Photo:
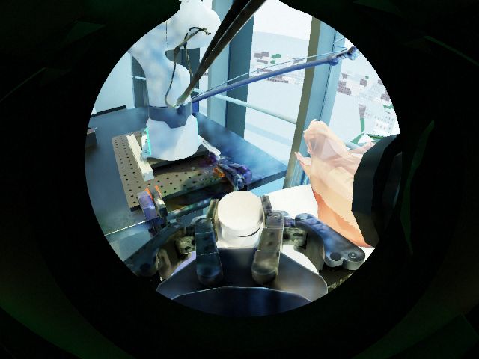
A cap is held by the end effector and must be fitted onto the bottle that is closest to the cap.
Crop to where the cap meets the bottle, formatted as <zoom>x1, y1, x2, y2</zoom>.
<zoom>180, 180, 280, 280</zoom>
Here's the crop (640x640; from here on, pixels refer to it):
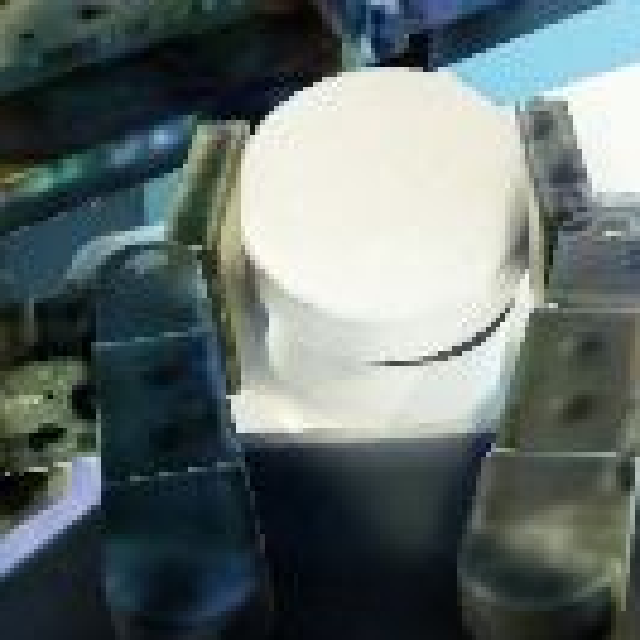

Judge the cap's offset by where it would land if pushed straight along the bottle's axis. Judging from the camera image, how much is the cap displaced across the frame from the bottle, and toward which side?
1.7 mm toward the left

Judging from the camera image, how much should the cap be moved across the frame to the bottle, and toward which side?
1.7 mm toward the right

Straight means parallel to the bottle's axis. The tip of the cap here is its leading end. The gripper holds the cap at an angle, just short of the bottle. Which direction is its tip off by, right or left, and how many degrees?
Right, 7 degrees

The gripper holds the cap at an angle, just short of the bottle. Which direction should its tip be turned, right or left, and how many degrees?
Left, 7 degrees

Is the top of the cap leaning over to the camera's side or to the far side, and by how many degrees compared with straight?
To the camera's side, 15 degrees.

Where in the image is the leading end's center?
(387, 233)

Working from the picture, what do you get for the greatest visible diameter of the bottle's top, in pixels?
245

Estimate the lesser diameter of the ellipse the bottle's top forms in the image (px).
174

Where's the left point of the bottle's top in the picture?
(272, 256)

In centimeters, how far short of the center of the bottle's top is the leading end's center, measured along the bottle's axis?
0.75 cm

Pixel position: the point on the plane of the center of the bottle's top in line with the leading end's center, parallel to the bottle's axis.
(382, 270)
